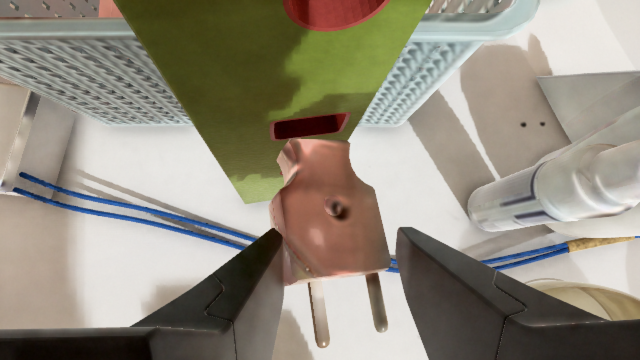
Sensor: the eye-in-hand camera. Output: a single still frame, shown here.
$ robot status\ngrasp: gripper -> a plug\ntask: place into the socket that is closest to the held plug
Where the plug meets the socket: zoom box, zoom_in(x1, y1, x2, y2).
zoom_in(130, 30, 450, 350)
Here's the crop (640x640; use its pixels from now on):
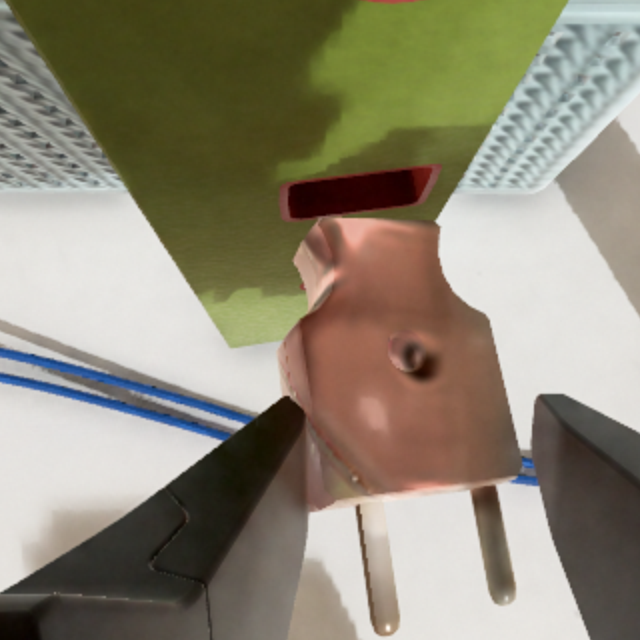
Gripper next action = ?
Swing the plug's back end 10° away from the camera, pivoting on its leading end. Twist it 16° counterclockwise, as seen from its back end. Then guide it straight in.
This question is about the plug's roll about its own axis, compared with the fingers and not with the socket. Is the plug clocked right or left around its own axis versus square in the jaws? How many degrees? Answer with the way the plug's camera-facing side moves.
right, 19°
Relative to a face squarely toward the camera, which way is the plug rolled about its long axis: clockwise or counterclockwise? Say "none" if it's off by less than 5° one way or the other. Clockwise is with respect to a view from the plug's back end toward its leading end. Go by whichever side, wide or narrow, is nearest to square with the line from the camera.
clockwise
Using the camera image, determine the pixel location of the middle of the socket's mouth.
(358, 194)
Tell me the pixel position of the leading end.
(364, 235)
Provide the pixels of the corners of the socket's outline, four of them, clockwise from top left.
(287, 184), (435, 166), (417, 203), (288, 220)
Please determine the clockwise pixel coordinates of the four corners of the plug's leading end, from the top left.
(312, 211), (442, 215), (407, 256), (289, 255)
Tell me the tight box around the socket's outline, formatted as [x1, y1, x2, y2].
[287, 166, 435, 220]
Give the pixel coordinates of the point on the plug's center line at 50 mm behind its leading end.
(420, 550)
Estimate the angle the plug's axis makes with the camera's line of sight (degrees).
64°
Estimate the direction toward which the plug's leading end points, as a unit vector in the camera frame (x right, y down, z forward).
[-0.17, -0.92, 0.36]
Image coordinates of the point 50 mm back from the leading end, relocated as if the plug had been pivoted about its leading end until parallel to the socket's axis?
(420, 546)
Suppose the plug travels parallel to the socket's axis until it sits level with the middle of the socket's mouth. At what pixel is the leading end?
(356, 194)
